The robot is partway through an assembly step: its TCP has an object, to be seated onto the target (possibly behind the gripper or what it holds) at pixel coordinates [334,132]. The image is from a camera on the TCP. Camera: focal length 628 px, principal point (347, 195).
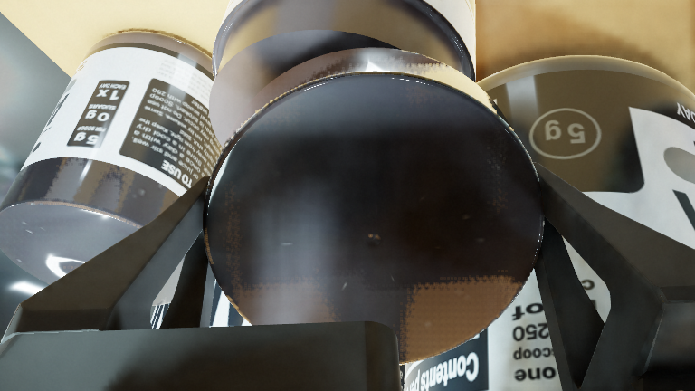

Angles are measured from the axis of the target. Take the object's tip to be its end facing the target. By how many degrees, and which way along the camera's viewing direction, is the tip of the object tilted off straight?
26° away from the camera
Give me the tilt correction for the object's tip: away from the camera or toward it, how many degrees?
Toward the camera, 26°
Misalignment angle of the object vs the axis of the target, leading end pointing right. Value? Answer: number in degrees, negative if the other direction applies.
-4
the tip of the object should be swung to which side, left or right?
right
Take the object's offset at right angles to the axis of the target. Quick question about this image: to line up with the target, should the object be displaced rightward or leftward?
It should be displaced leftward.
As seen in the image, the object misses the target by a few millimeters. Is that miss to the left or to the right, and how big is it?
To the right, 14.3 mm
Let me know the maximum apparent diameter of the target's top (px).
257 px
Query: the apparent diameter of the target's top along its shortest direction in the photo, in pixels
175 px
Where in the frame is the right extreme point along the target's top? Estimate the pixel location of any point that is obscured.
(460, 151)
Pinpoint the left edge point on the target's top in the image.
(208, 114)
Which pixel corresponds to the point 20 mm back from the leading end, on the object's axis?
(372, 231)
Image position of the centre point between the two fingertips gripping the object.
(369, 186)
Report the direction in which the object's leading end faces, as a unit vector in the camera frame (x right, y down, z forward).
[0.00, -0.46, 0.89]
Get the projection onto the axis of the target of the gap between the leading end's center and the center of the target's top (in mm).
25.2 mm
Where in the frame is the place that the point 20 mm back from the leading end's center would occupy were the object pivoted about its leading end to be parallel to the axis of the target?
(363, 253)
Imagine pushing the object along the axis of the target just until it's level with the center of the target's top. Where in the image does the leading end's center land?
(377, 137)
